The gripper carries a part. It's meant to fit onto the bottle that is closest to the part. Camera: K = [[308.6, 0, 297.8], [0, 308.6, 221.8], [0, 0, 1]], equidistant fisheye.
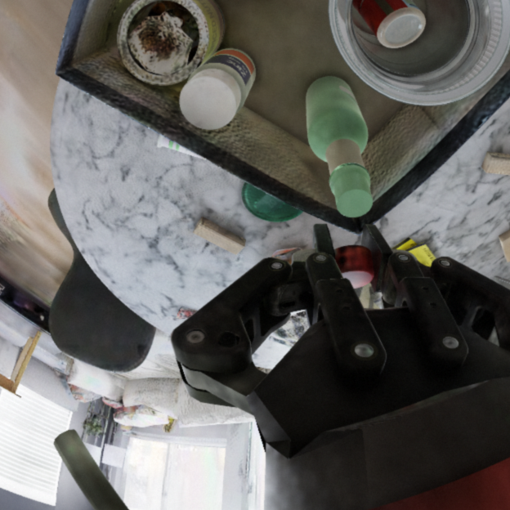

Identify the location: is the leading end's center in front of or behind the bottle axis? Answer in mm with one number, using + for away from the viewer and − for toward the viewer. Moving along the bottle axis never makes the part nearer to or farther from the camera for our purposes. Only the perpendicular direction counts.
3.8
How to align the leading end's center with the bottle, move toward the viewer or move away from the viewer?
toward
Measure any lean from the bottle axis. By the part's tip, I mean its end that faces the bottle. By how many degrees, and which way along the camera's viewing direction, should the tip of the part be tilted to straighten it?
11° away from the camera
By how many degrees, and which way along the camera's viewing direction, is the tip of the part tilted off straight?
11° toward the camera
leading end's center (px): (348, 257)
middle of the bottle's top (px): (354, 203)
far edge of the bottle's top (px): (357, 217)
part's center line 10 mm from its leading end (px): (350, 274)
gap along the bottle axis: 35.6 mm
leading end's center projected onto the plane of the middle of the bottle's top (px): (341, 211)
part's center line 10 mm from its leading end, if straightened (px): (350, 272)
